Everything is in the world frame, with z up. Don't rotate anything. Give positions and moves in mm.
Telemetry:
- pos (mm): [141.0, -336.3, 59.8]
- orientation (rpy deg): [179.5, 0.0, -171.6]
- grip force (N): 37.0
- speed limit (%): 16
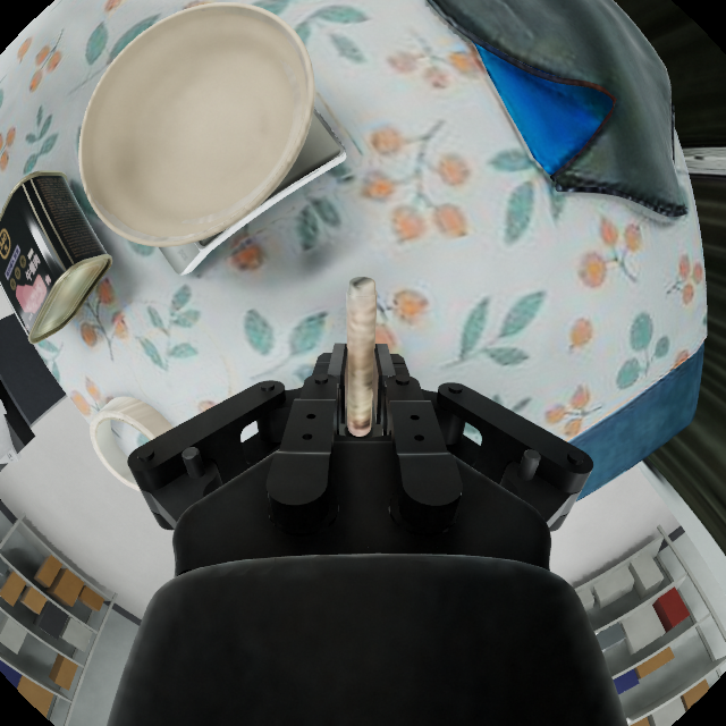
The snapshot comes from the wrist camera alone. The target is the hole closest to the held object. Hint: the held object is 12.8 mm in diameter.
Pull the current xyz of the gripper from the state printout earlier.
[141.0, -336.3, 59.8]
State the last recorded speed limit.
16%
